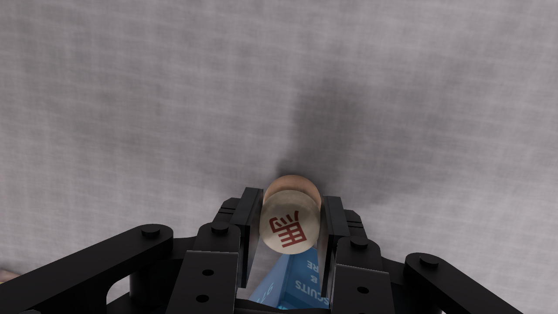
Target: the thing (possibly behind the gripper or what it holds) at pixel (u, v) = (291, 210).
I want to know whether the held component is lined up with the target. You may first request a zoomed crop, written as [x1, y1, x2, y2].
[240, 160, 340, 260]
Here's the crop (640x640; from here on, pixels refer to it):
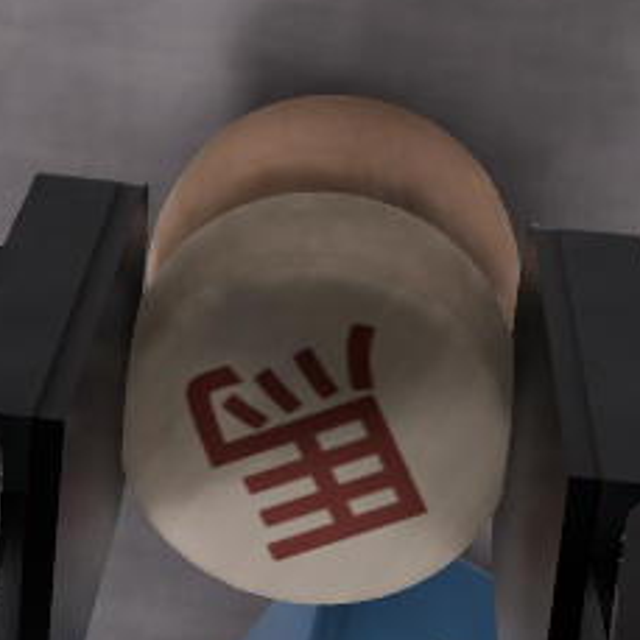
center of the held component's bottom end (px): (322, 356)
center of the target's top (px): (328, 323)
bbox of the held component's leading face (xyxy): [133, 184, 513, 518]
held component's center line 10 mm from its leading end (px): (314, 438)
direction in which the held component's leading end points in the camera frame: [0.08, -0.36, 0.93]
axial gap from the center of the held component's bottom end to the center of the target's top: 0.50 cm
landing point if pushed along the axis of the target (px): (326, 316)
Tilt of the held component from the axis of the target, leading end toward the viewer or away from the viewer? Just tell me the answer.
away
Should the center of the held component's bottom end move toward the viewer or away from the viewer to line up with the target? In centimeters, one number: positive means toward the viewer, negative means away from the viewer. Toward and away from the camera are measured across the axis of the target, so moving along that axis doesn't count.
-0.05
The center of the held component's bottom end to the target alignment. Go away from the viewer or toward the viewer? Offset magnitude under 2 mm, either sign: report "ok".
ok
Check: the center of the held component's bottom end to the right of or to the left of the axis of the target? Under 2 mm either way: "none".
none
